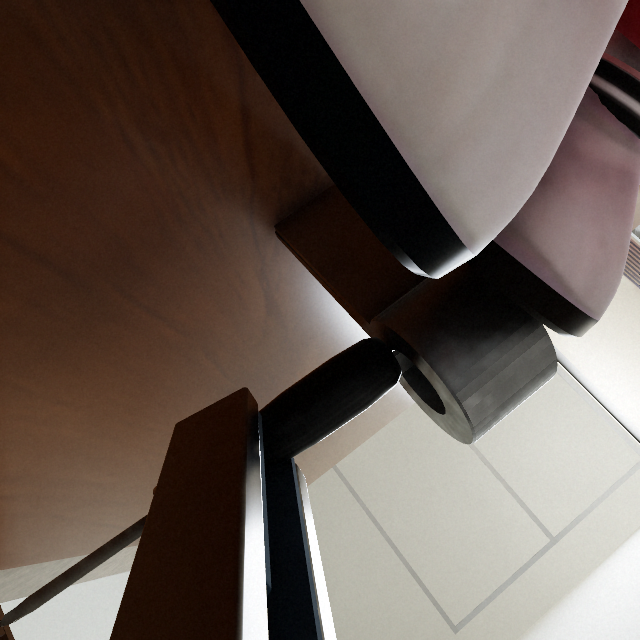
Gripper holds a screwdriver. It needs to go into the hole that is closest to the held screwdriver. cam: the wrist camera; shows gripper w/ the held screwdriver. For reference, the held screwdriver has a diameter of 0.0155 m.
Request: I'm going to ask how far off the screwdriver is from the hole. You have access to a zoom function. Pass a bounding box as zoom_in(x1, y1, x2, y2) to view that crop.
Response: zoom_in(240, 230, 500, 490)
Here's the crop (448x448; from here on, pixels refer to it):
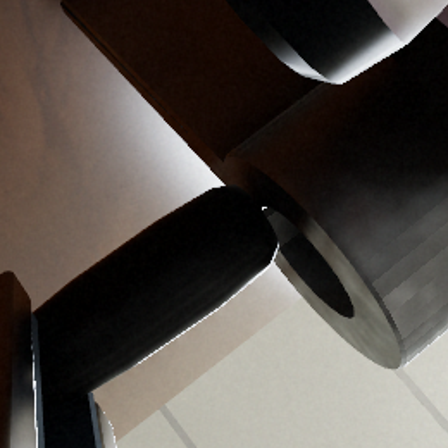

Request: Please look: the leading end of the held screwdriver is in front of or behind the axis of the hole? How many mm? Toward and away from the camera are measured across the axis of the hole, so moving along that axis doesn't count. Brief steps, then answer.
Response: Leading end at (261, 213), hole at (306, 262)
Gap along the axis ≈ 0.2 mm
Pushed straight in, it lands at (262, 212)
Its miss has a component of 2.6 px away from the viewer
Scale that way ≈ 1.5 px/mm
Offset = 2.6 / 1.5 = 1.7 mm
Final answer: Behind, 1.7 mm

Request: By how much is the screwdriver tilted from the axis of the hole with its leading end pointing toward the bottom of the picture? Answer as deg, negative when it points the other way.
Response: 3

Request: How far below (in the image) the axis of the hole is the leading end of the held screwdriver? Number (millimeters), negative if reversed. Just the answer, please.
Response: -9.6

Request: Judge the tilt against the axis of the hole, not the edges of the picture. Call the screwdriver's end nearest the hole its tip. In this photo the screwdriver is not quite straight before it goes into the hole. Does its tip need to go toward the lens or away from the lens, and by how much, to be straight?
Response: Toward the lens, 2°

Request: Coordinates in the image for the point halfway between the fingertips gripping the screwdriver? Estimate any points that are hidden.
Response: (4, 384)

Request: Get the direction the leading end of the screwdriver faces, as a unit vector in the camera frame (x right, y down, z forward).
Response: [0.82, -0.54, 0.16]

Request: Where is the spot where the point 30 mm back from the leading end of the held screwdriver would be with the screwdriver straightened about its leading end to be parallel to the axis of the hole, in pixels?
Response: (99, 337)
